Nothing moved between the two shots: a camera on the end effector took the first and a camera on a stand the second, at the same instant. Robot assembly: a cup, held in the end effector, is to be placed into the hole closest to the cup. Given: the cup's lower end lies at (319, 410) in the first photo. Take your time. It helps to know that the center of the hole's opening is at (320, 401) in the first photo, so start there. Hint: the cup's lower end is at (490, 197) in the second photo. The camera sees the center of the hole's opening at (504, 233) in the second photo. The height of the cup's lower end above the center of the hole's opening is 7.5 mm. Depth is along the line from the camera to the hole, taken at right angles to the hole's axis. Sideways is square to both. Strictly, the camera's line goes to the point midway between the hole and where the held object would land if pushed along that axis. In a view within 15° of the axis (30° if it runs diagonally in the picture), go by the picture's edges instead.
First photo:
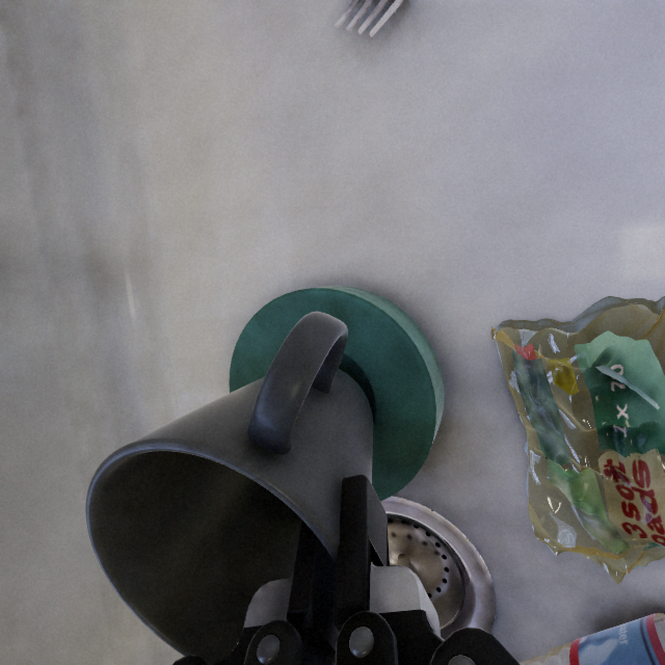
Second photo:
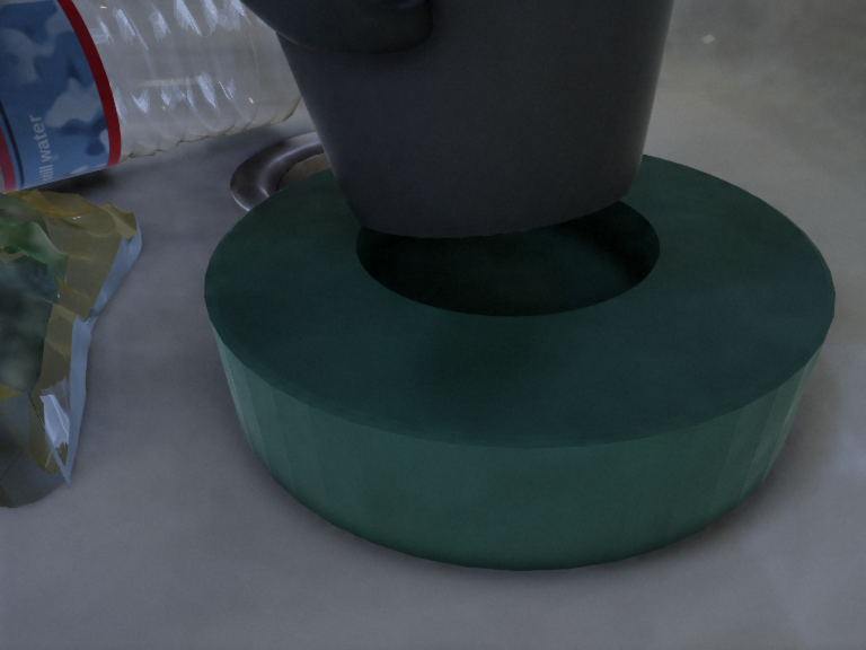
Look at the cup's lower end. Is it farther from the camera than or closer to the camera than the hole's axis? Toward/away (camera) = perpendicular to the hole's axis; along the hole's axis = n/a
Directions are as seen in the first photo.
Closer
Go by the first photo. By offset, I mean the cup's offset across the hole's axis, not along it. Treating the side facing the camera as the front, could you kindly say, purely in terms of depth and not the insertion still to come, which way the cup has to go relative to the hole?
Toward the back
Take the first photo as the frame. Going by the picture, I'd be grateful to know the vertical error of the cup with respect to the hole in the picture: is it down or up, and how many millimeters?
Down, 3.6 mm
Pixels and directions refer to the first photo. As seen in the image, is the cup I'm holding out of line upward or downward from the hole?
downward
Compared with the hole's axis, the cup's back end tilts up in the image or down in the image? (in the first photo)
Down
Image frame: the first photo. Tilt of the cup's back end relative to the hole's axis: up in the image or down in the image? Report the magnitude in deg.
11° down
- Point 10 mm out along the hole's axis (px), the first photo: (312, 407)
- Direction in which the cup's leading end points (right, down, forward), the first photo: [0.30, -0.31, 0.90]
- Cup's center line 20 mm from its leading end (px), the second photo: (480, 96)
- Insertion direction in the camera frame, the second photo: [0.04, 0.82, 0.57]
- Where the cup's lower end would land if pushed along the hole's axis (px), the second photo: (489, 229)
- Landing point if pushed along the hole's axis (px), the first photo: (325, 406)
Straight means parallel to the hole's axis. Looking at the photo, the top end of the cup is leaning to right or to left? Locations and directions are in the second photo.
left
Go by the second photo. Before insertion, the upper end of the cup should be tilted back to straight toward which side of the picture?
Right
